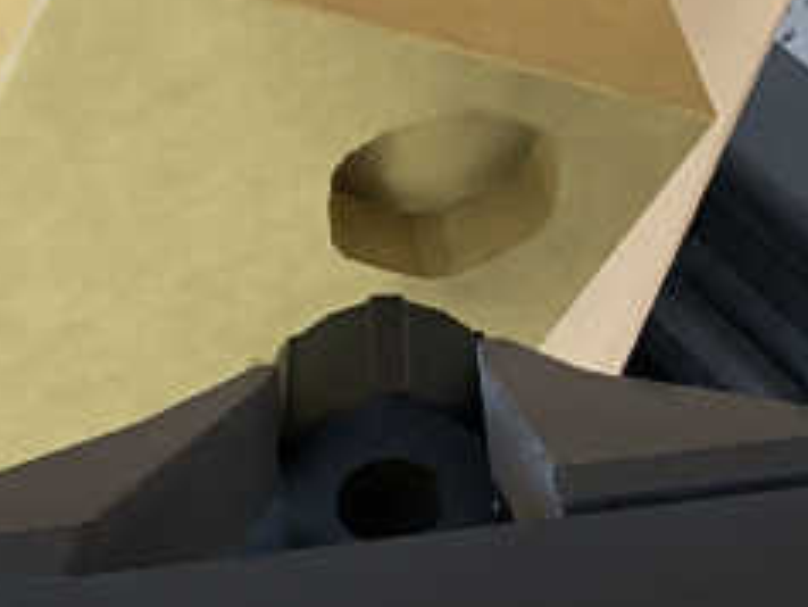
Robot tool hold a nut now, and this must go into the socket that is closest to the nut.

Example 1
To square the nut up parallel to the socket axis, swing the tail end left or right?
Right
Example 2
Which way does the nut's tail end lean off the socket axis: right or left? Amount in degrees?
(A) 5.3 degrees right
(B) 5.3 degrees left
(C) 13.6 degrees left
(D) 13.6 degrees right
B
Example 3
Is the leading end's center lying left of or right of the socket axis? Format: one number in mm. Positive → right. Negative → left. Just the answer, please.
-9.5
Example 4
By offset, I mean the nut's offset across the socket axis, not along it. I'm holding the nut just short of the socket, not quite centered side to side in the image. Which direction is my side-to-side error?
Leftward.
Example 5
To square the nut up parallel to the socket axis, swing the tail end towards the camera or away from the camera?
Away
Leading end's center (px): (385, 386)
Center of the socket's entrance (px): (445, 195)
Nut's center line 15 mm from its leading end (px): (390, 495)
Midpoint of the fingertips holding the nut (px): (389, 416)
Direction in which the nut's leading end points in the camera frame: [-0.11, -0.49, 0.86]
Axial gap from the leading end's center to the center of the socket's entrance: 20.2 mm
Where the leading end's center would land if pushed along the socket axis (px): (351, 223)
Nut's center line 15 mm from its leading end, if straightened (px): (415, 523)
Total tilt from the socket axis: 16.8 degrees
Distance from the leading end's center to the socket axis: 9.6 mm
